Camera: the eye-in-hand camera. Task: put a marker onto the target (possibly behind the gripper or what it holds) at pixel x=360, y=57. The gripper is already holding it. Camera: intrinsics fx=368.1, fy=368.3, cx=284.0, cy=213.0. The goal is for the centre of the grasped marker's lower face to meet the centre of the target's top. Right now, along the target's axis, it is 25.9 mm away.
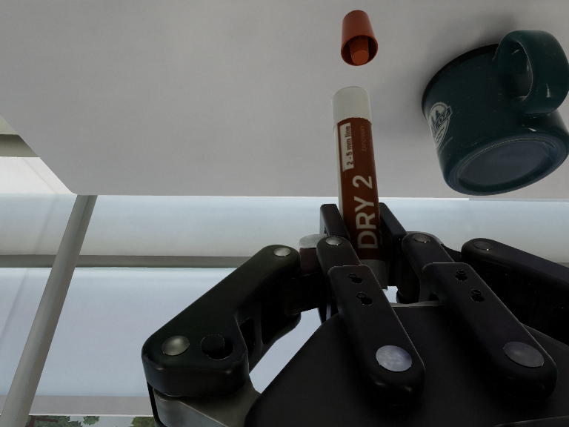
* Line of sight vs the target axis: 38.8 degrees
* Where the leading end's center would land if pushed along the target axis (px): [345, 61]
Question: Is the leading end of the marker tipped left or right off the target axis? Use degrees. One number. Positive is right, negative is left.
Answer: 1.4
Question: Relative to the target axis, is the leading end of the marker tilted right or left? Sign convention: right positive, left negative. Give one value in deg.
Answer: 1.4
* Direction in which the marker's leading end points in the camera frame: [-0.01, -0.94, 0.34]
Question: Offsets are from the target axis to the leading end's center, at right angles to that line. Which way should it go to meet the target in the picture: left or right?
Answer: Right
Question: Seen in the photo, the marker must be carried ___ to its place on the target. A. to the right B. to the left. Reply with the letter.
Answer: A
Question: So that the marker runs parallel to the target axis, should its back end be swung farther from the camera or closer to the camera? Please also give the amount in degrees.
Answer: Closer, 9.9 degrees
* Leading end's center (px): [350, 97]
